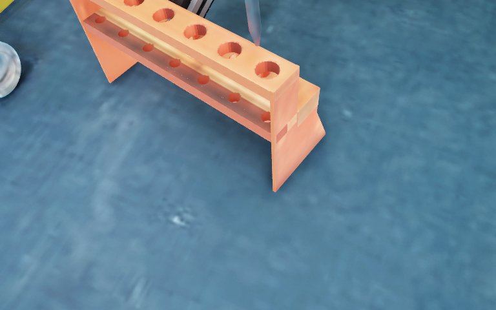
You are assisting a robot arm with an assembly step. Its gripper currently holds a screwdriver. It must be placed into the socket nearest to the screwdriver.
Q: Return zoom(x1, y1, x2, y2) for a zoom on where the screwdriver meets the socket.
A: zoom(230, 0, 340, 110)
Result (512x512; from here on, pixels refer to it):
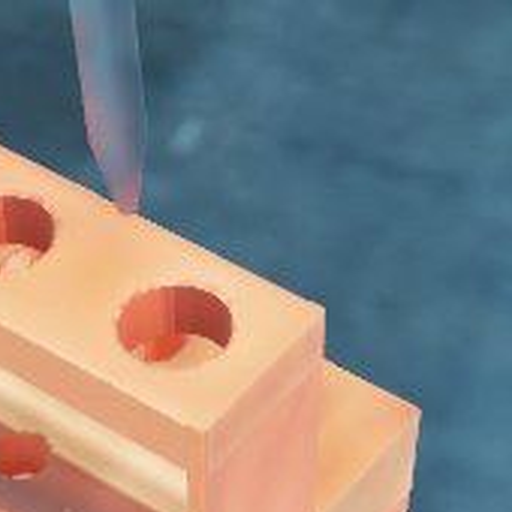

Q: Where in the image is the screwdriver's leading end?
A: (127, 209)

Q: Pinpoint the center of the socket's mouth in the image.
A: (175, 324)

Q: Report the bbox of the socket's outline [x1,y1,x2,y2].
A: [118, 283, 232, 366]

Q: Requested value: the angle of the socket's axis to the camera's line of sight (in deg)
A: 45

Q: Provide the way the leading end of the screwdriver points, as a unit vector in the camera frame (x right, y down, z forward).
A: [0.12, 0.58, 0.80]

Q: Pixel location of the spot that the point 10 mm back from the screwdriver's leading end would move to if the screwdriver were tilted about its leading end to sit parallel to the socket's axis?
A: (122, 130)

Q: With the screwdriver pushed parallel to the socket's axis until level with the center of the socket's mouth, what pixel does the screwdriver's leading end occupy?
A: (134, 326)

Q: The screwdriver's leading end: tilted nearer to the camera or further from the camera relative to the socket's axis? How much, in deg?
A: 2 degrees nearer

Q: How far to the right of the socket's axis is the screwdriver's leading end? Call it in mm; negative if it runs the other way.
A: -4.4

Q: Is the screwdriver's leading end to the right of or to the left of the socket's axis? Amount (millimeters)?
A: 4.4 mm left

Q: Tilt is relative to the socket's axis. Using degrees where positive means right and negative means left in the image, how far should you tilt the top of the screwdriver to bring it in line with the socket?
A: 3°

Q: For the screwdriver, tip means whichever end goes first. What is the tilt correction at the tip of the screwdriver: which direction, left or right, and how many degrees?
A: Left, 3°
